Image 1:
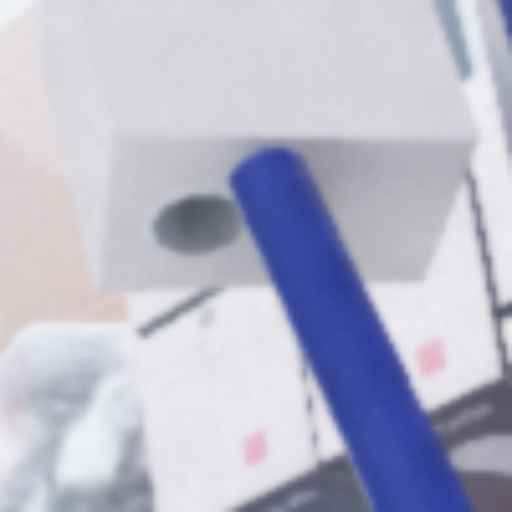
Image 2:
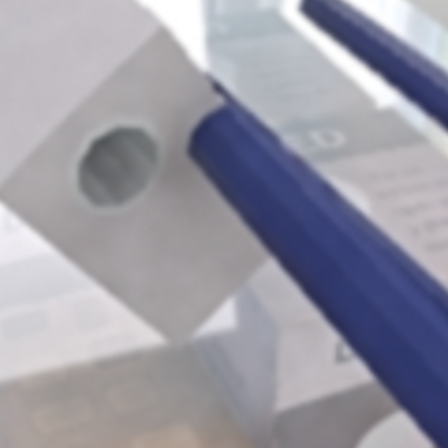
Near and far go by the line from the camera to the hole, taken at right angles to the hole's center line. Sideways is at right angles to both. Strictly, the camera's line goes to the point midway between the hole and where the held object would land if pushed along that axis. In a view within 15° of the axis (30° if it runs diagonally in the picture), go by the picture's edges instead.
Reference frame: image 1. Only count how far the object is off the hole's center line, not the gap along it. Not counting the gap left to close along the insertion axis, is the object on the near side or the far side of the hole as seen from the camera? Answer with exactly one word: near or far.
near
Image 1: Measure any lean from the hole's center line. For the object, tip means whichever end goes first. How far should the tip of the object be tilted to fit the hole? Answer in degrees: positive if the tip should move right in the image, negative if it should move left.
+8°
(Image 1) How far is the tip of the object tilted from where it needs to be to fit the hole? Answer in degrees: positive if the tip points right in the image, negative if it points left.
-8°
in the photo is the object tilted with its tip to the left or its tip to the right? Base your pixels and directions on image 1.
left
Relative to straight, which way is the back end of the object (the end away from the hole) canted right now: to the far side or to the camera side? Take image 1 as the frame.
Far side
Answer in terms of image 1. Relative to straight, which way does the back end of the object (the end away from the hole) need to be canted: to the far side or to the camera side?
Camera side
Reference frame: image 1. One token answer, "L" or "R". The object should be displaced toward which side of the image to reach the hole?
L
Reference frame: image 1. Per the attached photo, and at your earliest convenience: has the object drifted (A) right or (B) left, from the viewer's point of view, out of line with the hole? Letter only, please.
A
